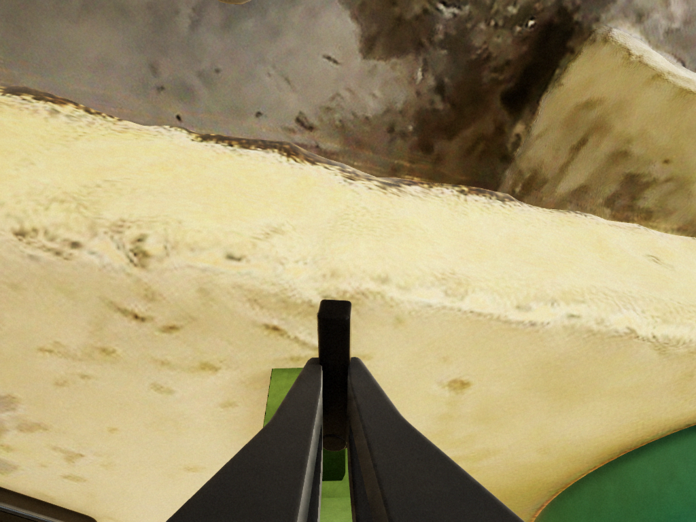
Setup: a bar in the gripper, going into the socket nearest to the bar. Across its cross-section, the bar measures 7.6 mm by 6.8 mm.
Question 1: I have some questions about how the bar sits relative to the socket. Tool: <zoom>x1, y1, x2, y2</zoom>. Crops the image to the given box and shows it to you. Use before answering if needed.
<zoom>260, 352, 430, 522</zoom>
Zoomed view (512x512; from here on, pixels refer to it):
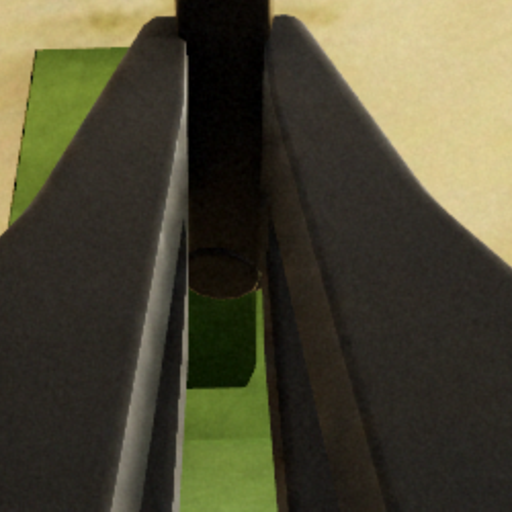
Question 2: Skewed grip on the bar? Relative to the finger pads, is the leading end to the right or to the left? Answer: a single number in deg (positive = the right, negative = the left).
1
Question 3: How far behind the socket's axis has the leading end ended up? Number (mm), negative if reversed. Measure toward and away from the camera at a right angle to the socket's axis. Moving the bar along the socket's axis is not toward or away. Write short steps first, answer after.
Leading end at (228, 268), socket at (193, 329)
Gap along the axis ≈ 15.7 mm
Pushed straight in, it lands at (239, 351)
Its miss has a component of 30.8 px toward the viewer
Scale that way ≈ 10.05 px/mm
Offset = 30.8 / 10.05 = 3.1 mm
=> -3.1
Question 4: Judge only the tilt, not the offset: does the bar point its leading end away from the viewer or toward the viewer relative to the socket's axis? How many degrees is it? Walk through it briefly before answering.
If it were straight, the bar would be seen about 29° from end-on
It's seen about 35° from end-on
Its rear end leans 35 - 29 = 6° away from the viewer, so its leading end points toward the viewer
=> toward, 6°
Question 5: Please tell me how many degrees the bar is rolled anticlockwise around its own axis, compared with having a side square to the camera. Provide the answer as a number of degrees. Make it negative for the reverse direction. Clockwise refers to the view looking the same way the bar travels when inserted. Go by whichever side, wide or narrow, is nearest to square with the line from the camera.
-7
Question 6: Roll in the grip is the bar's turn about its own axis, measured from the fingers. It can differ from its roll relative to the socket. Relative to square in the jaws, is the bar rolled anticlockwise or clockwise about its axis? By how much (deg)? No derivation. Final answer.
clockwise, 7°
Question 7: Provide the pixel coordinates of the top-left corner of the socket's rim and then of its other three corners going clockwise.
(135, 274), (257, 272), (256, 387), (126, 390)
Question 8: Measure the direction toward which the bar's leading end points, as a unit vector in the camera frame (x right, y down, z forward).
[-0.01, 0.83, 0.56]
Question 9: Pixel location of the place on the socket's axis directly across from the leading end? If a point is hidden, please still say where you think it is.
(178, 245)
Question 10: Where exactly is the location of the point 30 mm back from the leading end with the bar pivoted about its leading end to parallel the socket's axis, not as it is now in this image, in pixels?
(201, 64)
